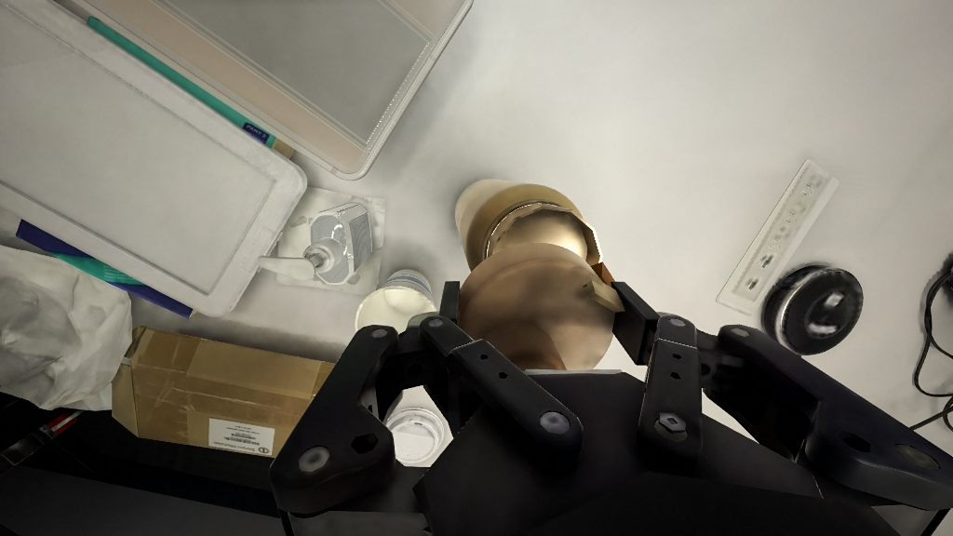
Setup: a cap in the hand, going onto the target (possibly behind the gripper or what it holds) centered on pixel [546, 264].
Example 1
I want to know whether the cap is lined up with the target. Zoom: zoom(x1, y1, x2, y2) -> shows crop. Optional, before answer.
zoom(390, 120, 720, 450)
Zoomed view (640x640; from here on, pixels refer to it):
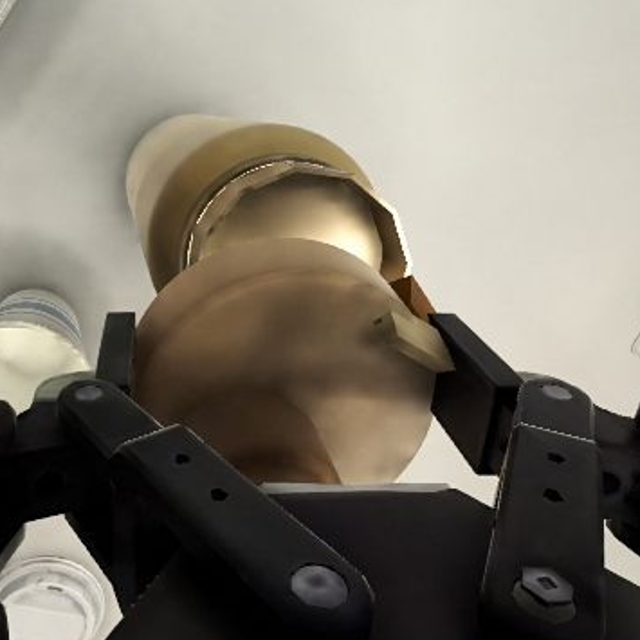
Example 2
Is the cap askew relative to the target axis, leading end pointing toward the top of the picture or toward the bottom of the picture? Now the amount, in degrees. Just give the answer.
Up, 7°
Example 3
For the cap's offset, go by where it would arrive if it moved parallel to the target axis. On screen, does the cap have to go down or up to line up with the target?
Up
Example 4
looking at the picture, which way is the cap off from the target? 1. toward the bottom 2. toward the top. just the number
1
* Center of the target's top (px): [303, 279]
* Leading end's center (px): [268, 371]
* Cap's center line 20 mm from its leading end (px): [287, 413]
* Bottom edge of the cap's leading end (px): [258, 485]
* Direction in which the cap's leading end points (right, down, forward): [-0.09, -0.39, 0.92]
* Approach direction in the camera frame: [-0.10, -0.27, 0.96]
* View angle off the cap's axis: 33°
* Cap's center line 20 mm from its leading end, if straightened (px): [289, 403]
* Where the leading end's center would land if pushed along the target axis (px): [246, 336]
